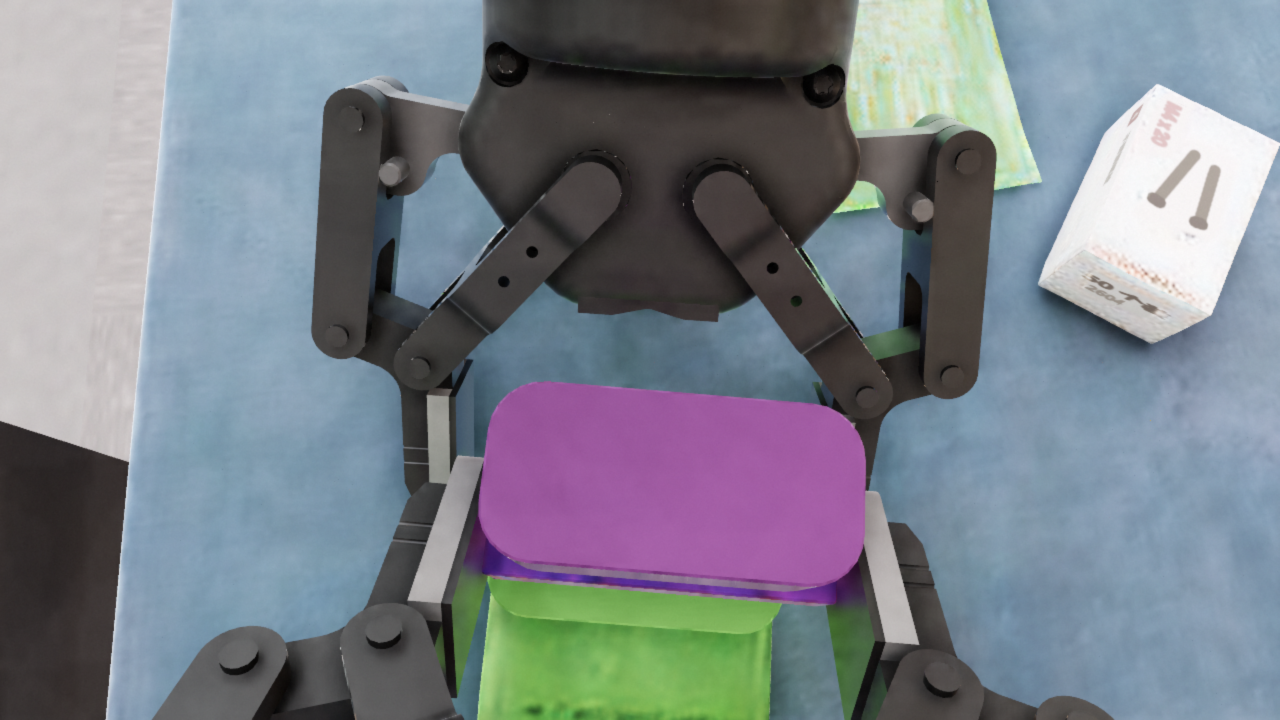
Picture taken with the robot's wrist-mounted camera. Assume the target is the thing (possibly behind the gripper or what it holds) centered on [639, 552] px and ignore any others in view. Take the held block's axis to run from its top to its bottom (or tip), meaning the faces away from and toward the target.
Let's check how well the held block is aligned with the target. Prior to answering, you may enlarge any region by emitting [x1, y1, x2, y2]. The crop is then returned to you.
[370, 170, 920, 720]
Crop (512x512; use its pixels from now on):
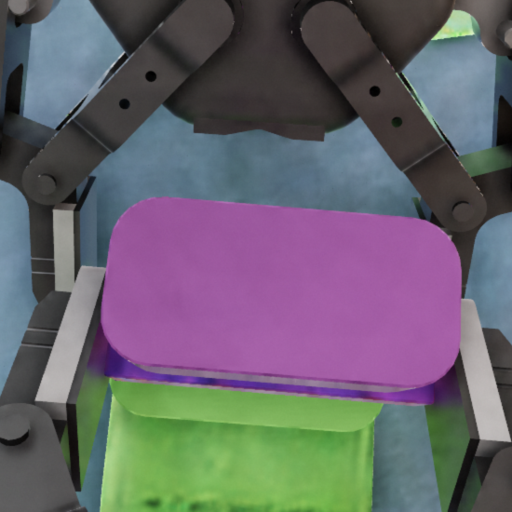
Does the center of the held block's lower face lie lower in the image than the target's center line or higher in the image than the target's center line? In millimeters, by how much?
higher, 7.8 mm
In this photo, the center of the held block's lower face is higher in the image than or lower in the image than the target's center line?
higher
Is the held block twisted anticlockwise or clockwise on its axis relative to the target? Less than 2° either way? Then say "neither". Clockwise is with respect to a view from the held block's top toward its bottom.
neither
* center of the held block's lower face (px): (270, 318)
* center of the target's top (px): (250, 356)
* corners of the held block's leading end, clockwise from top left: (132, 233), (419, 258), (415, 406), (114, 380)
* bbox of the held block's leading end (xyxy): [114, 233, 419, 406]
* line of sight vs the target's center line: 4°
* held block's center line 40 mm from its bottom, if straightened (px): (282, 292)
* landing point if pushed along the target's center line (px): (269, 320)
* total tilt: 0°
